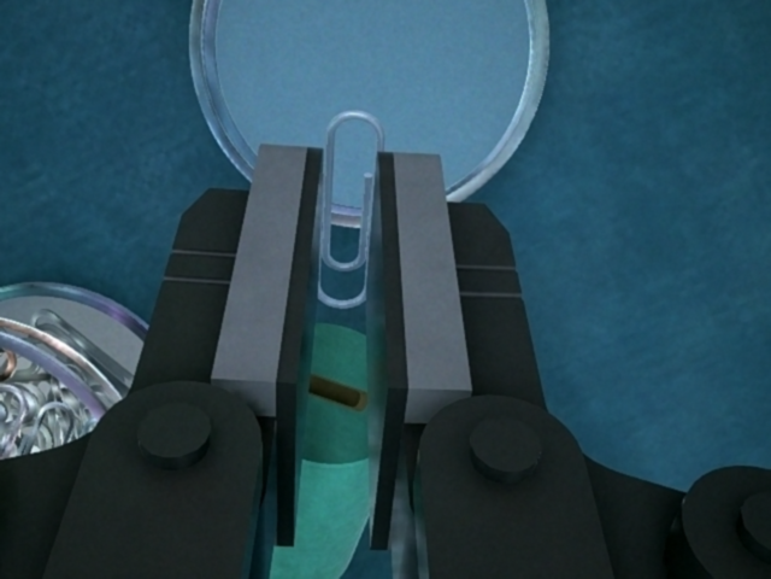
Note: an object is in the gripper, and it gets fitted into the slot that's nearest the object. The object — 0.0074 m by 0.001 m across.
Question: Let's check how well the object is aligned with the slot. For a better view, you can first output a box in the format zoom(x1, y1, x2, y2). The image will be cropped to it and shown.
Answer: zoom(220, 0, 630, 410)
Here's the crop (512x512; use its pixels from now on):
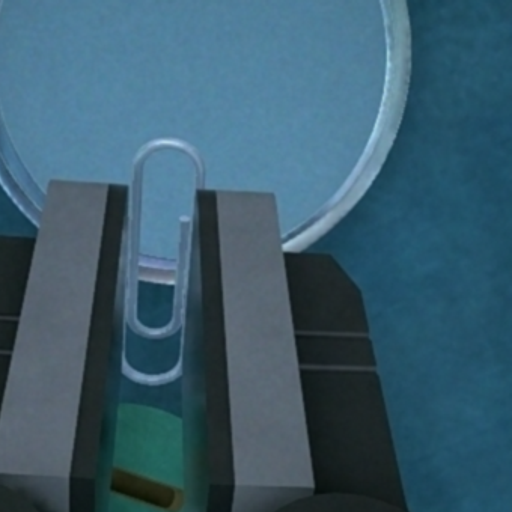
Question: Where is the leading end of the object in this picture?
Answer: (150, 383)
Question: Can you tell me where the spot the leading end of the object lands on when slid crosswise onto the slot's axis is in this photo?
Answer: (152, 416)
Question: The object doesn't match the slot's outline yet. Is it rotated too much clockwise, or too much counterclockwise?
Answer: It's rotated too much counterclockwise.
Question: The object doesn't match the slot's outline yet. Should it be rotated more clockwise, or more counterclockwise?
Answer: It should be rotated more clockwise.
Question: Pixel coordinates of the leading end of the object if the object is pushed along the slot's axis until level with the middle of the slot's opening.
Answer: (131, 454)
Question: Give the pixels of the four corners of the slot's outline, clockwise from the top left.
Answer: (95, 462), (177, 490), (170, 510), (87, 481)
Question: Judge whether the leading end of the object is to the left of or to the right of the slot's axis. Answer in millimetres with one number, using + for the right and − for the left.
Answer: -1
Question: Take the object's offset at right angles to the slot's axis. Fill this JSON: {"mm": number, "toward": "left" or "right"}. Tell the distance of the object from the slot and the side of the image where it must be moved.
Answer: {"mm": 1, "toward": "right"}
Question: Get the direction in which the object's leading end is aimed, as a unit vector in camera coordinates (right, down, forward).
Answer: [-0.07, 0.75, 0.65]
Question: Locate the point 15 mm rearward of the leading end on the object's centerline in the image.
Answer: (157, 262)
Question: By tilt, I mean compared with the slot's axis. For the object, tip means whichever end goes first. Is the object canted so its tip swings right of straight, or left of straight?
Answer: Right
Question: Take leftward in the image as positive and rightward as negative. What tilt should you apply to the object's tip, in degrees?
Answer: 9°
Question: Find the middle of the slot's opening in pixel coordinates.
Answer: (132, 486)
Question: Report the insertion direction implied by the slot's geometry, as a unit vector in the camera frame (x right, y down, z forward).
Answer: [-0.21, 0.66, 0.72]
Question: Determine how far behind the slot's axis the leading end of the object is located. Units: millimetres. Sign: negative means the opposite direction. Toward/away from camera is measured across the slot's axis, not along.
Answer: +4
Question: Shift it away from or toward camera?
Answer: Toward
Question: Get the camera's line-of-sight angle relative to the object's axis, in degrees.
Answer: 48
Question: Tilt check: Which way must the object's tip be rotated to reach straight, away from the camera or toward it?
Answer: The tip must be rotated 5° away from the camera.
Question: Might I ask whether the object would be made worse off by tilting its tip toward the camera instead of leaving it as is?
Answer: Yes
